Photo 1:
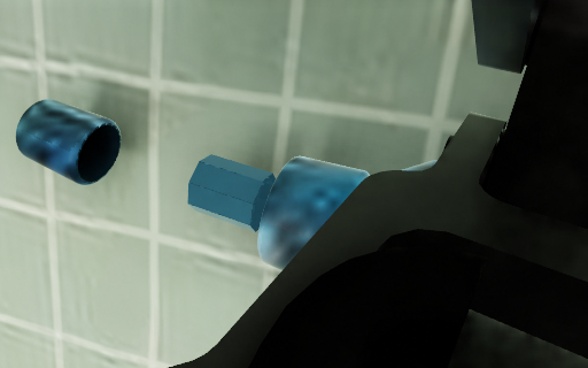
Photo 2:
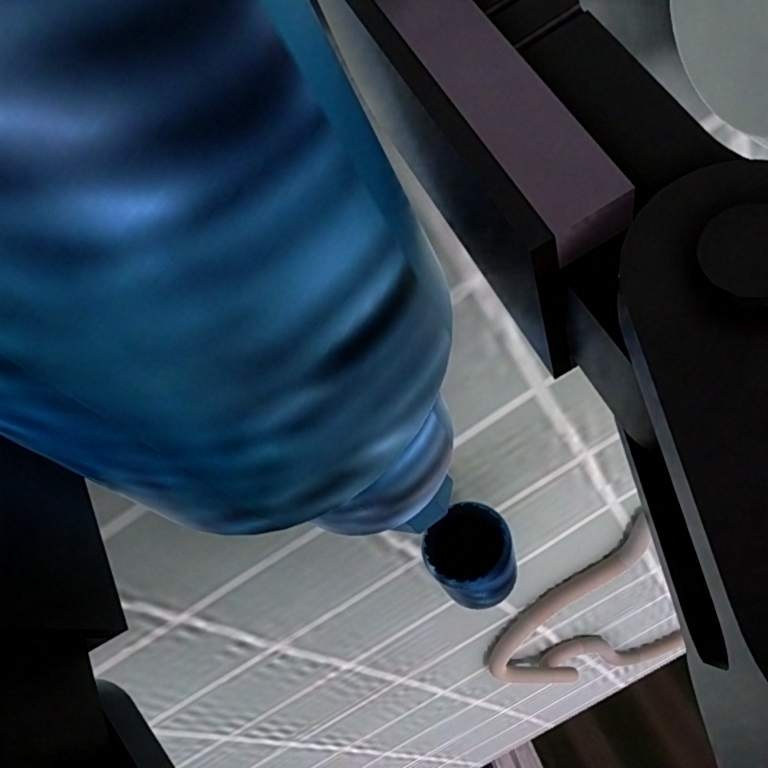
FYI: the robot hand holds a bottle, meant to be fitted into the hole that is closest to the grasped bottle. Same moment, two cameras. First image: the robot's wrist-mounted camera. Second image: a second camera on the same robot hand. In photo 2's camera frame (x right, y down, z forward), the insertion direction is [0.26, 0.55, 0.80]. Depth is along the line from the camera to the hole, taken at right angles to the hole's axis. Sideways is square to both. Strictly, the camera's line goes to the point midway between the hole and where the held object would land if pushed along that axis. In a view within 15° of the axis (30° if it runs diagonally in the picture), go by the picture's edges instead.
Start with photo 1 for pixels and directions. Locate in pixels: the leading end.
(203, 182)

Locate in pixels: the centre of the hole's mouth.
(99, 153)

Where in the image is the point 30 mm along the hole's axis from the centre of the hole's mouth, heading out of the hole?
(198, 196)

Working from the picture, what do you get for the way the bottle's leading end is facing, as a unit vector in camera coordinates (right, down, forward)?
[-0.92, -0.29, 0.27]

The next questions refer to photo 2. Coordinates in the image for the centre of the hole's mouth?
(464, 541)

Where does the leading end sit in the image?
(412, 492)

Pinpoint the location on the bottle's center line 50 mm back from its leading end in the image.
(276, 355)

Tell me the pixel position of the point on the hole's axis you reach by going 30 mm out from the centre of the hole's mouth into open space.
(434, 477)

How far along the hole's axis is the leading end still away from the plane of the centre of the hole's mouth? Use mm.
30.8 mm

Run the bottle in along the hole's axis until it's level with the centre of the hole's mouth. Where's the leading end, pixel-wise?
(447, 556)

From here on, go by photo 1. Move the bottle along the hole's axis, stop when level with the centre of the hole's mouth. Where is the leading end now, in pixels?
(99, 138)

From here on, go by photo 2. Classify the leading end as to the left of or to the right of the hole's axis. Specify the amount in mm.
left, 4.5 mm

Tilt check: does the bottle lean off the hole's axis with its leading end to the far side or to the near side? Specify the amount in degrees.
far side, 4°

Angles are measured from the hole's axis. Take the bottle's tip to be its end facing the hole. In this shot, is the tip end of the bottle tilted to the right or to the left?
It's tilted to the right.

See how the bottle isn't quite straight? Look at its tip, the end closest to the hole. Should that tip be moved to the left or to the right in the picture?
Left

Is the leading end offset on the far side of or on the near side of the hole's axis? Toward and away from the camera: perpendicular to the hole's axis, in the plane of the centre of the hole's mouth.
near side

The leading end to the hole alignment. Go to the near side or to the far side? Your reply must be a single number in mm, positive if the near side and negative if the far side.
-1.1

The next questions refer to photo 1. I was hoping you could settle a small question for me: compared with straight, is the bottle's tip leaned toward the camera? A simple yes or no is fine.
No
